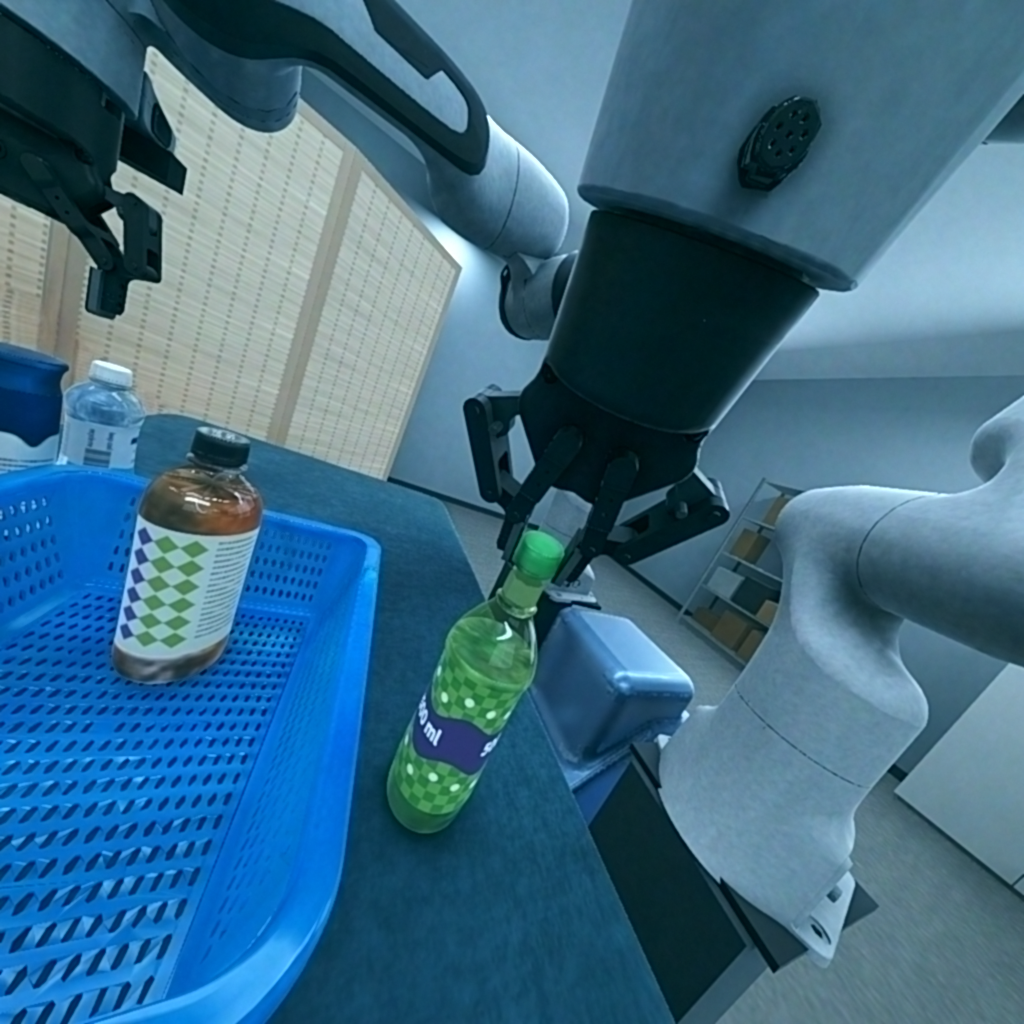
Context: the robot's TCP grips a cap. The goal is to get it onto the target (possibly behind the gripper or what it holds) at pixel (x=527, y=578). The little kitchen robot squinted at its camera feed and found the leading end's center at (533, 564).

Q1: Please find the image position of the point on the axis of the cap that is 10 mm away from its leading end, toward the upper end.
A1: (539, 553)
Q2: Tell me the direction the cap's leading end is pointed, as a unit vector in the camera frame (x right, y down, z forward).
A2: [-0.35, 0.82, 0.45]
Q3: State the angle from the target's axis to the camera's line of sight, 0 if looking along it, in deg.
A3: 69
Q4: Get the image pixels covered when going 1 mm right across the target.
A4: 1.5
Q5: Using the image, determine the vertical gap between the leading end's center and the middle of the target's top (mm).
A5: 9.5
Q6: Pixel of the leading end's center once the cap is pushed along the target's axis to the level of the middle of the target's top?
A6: (527, 576)
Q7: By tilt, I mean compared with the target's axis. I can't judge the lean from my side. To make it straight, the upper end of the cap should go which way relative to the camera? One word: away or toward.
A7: away
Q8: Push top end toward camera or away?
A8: away
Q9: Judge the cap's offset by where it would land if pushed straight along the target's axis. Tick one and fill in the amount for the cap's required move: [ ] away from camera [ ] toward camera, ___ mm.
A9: Toward camera, 2.8 mm
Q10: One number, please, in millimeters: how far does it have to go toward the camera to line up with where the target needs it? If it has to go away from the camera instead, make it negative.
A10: +2.8 mm
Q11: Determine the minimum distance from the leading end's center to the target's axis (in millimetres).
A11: 2.9
